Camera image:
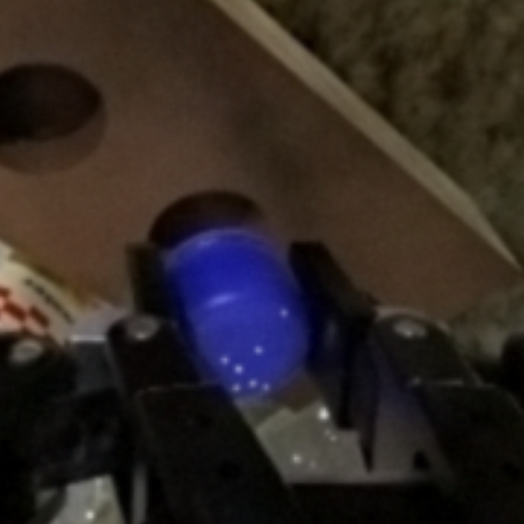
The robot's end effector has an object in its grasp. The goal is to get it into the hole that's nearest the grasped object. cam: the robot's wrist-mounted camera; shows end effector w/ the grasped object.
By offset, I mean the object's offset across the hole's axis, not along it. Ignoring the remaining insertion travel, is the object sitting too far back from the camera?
No.
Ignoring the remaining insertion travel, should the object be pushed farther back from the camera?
Yes.
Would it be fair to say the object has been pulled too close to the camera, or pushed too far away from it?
pulled
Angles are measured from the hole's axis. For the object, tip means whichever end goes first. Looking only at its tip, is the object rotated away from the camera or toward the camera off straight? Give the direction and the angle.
Away from the camera, 8.2°
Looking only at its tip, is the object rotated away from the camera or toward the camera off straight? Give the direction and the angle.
Away from the camera, 8.2°
